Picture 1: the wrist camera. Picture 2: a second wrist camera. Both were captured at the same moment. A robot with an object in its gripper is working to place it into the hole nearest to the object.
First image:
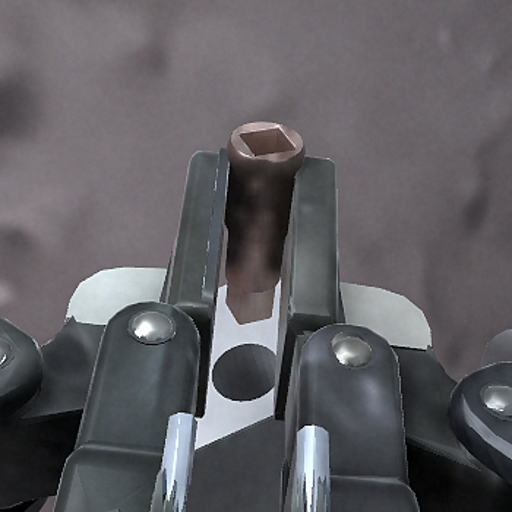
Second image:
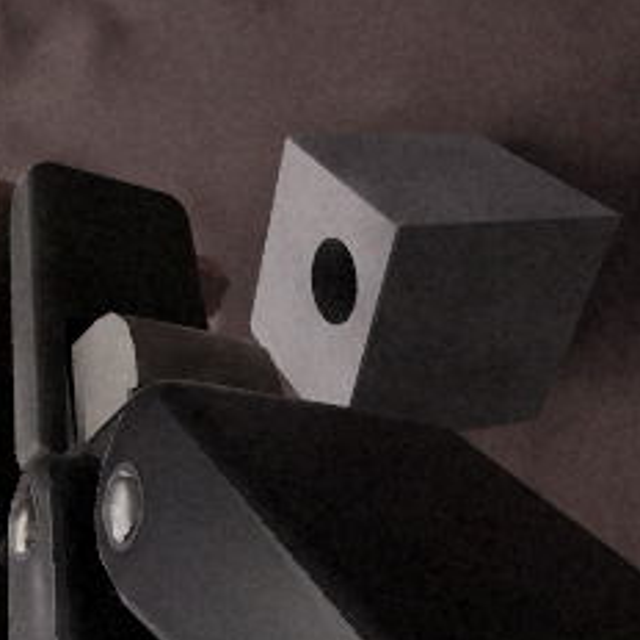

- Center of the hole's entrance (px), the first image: (245, 371)
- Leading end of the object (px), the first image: (248, 311)
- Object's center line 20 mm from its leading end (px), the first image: (258, 215)
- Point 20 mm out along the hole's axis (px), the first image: (225, 304)
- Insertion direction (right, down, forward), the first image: [0.20, 0.69, 0.70]
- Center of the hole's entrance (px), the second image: (333, 281)
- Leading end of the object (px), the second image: (216, 289)
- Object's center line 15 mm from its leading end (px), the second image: (116, 262)
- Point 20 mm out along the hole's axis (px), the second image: (210, 290)
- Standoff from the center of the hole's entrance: 21.4 mm
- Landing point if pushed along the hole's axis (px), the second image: (352, 280)
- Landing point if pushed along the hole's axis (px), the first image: (268, 383)
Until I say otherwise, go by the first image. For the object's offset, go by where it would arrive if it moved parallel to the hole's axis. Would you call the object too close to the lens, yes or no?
Yes
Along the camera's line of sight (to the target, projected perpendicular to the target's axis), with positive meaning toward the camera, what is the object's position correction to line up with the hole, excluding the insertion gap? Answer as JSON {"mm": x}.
{"mm": -4.1}
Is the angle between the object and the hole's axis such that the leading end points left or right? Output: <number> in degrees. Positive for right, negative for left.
-17
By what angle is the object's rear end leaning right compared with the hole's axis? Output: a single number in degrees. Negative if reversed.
17
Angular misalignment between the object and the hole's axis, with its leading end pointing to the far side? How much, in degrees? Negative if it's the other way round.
-7
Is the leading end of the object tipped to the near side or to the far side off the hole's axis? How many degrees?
7° to the near side
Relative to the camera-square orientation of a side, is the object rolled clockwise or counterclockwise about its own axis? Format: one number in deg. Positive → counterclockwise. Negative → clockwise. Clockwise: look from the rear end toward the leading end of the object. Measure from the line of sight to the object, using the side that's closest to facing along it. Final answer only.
27
